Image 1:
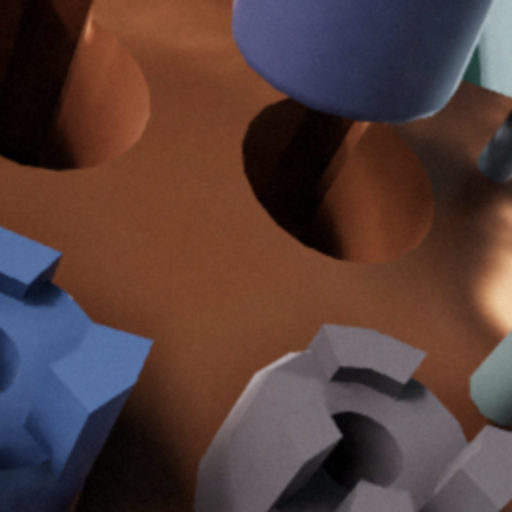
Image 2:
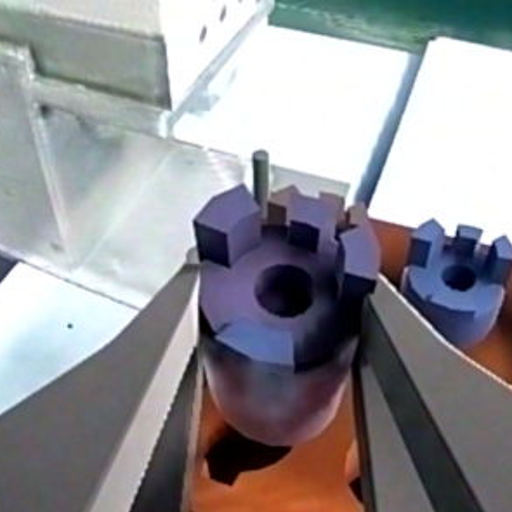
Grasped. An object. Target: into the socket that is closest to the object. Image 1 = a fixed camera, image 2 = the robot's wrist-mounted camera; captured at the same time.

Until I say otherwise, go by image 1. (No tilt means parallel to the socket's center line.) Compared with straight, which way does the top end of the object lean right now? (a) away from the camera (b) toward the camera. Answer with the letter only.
a
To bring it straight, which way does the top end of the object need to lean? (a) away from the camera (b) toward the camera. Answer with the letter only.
b
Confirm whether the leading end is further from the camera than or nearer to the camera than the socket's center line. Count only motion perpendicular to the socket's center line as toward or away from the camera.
nearer
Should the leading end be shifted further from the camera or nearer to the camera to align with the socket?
further
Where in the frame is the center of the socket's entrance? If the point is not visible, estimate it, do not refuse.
[340, 166]
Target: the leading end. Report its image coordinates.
[341, 57]
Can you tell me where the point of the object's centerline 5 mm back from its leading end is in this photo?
[354, 24]
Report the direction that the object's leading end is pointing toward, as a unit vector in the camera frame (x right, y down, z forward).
[-0.34, 0.69, 0.64]
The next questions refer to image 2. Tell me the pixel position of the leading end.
[276, 388]
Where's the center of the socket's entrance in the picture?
[241, 427]
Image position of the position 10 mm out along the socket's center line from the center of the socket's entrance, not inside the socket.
[239, 409]
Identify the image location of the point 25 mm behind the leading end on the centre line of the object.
[277, 348]
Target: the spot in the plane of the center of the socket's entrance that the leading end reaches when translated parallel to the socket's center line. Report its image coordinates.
[276, 428]
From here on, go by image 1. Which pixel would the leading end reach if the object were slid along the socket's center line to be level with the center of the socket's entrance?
[283, 162]
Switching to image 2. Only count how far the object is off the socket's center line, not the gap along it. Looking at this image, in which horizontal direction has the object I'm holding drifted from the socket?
To the right.
